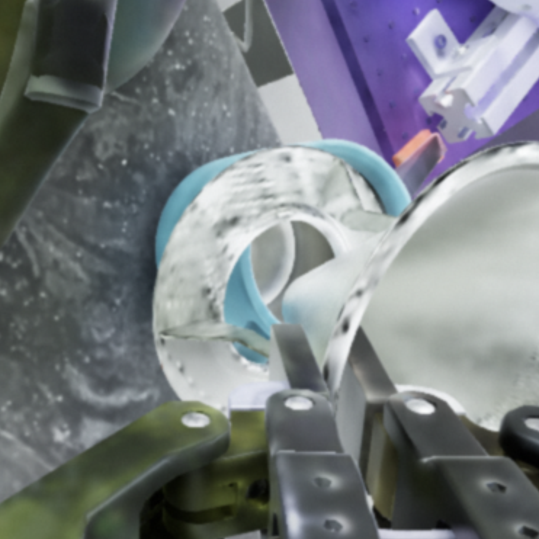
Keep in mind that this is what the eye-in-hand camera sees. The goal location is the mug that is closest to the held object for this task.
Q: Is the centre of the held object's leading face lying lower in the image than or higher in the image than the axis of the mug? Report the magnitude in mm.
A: lower, 16.6 mm

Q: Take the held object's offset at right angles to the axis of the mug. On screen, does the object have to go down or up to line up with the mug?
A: Up

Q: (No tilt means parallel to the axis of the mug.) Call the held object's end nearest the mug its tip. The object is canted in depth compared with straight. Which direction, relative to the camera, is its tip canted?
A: Toward the camera

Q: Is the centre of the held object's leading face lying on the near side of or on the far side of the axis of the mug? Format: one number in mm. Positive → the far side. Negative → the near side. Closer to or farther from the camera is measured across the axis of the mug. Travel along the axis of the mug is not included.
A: -34.3

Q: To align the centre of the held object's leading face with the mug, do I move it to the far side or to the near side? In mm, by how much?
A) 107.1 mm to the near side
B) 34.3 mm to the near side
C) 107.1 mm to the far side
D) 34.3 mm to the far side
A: D

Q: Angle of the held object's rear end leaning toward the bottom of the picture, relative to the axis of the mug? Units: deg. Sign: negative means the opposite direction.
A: 11

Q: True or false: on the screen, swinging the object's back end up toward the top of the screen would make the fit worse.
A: False
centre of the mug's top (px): [337, 248]
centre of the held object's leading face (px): [280, 293]
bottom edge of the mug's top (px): [332, 357]
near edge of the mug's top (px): [241, 242]
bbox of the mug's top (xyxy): [242, 138, 421, 356]
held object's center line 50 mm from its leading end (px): [393, 337]
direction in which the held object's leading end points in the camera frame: [-0.50, -0.23, 0.84]
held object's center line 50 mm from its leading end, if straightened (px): [381, 303]
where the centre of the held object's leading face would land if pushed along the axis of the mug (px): [256, 290]
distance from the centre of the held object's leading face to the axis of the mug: 38.1 mm
